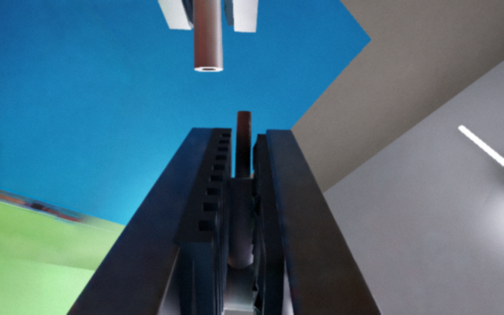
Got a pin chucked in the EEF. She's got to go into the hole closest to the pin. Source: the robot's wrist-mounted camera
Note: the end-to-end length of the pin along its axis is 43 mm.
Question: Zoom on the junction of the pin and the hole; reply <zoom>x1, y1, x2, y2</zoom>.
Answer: <zoom>130, 20, 380, 270</zoom>
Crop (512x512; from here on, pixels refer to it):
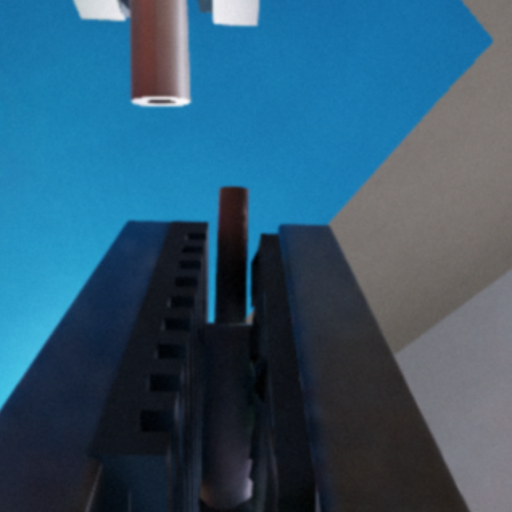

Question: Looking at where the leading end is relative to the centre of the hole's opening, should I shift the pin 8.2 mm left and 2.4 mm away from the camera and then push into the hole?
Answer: Not yet. Tilt the pin's rear end 6° away from the camera, pivoting on its leading end. Then make that move, and slide it straight in.
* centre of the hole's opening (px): [161, 100]
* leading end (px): [234, 186]
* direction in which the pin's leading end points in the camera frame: [0.03, -1.00, 0.03]
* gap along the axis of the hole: 9.2 mm
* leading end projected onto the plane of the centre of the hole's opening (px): [236, 100]
